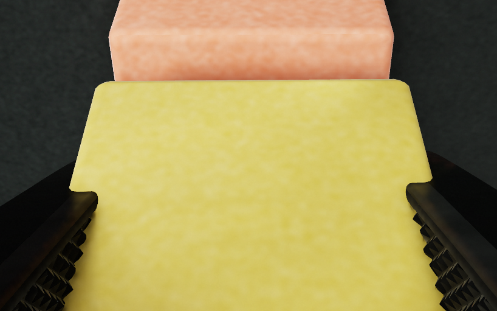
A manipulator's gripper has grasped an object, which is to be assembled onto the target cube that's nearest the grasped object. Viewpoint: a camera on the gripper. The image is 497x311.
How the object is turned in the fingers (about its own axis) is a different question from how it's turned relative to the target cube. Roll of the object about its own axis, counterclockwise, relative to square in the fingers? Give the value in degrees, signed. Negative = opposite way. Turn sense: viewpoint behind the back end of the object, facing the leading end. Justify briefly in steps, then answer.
Across its leading end, its midline runs from (115, 182) to (391, 181)
Square in the fingers, that would run from (116, 185) to (392, 179)
So it's rolled about 1° clockwise
Answer: -1

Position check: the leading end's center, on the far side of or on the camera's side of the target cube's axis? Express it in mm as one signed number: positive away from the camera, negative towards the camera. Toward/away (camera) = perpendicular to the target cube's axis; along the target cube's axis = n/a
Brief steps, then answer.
Leading end at (253, 182), target cube at (250, 146)
Gap along the axis ≈ 6.6 mm
Pushed straight on, it lands at (254, 147)
Its miss has a component of 1.4 px away from the camera
Scale that way ≈ 5.8 px/mm
Offset = 1.4 / 5.8 = 0.2 mm
Answer: 0.2

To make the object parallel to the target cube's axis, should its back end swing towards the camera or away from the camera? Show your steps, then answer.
If it were straight, the object would be seen about 43° from end-on
It's seen about 48° from end-on
Its back end leans 48 - 43 = 5° away from the camera, so its leading end points towards the camera
Answer: Towards

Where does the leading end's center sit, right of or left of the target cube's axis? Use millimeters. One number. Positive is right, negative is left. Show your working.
Leading end at (253, 182), target cube at (250, 146)
Gap along the axis ≈ 6.6 mm
Pushed straight on, it lands at (254, 147)
Its miss has a component of 3.2 px right
Scale that way ≈ 7.56 px/mm
Offset = 3.2 / 7.56 = 0.4 mm
Answer: 0.4

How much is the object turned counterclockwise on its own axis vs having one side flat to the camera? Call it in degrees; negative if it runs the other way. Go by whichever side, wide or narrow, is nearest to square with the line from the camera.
1

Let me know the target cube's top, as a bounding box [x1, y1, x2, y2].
[105, 33, 396, 238]

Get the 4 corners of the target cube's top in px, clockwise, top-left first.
(105, 33), (396, 34), (370, 238), (134, 235)

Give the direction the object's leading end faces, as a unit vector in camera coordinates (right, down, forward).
[0.02, -0.63, 0.78]

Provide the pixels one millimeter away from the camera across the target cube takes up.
5.8
